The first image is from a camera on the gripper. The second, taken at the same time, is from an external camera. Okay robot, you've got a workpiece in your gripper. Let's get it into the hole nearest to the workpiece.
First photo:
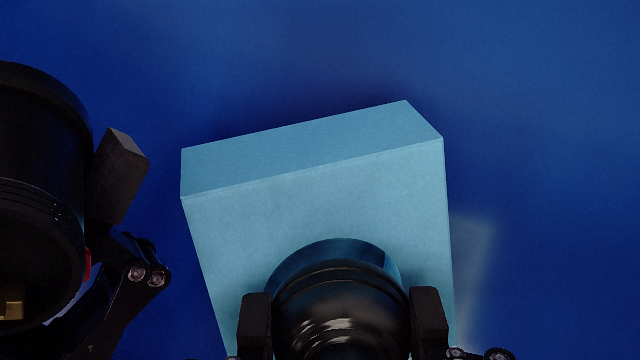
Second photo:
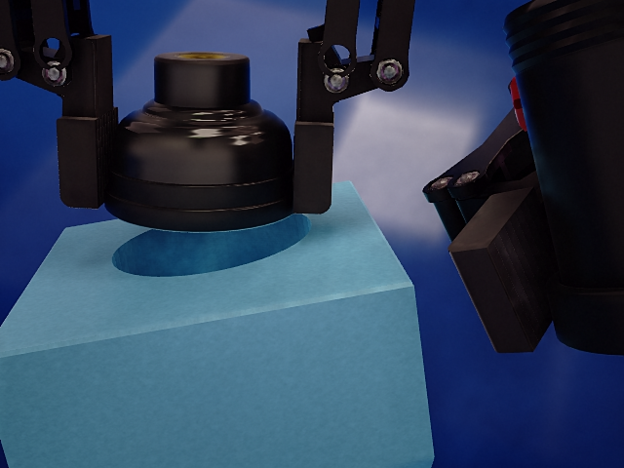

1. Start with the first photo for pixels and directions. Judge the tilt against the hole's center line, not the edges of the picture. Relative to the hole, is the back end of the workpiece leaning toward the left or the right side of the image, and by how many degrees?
Toward the left side, 10 degrees
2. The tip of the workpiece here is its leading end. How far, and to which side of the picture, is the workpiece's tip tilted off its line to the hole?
10° to the right
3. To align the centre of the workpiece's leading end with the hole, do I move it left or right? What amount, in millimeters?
Left, 0.3 mm
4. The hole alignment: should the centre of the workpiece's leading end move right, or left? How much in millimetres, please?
Left, 0.3 mm
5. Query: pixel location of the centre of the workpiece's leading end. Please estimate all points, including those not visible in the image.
[339, 316]
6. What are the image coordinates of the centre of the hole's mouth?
[333, 299]
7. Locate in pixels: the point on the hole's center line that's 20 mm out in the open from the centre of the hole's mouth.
[348, 343]
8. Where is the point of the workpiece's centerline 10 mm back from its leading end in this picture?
[341, 339]
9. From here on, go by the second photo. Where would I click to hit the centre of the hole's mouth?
[212, 238]
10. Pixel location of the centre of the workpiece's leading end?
[204, 204]
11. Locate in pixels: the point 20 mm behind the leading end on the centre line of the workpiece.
[203, 111]
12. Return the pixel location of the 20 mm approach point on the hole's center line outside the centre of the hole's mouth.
[194, 149]
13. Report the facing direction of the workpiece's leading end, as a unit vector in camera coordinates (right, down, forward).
[-0.03, 0.95, 0.30]
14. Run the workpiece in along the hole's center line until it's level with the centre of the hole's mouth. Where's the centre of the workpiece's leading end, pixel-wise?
[211, 238]
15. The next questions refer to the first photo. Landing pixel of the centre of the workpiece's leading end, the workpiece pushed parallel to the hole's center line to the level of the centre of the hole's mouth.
[334, 300]
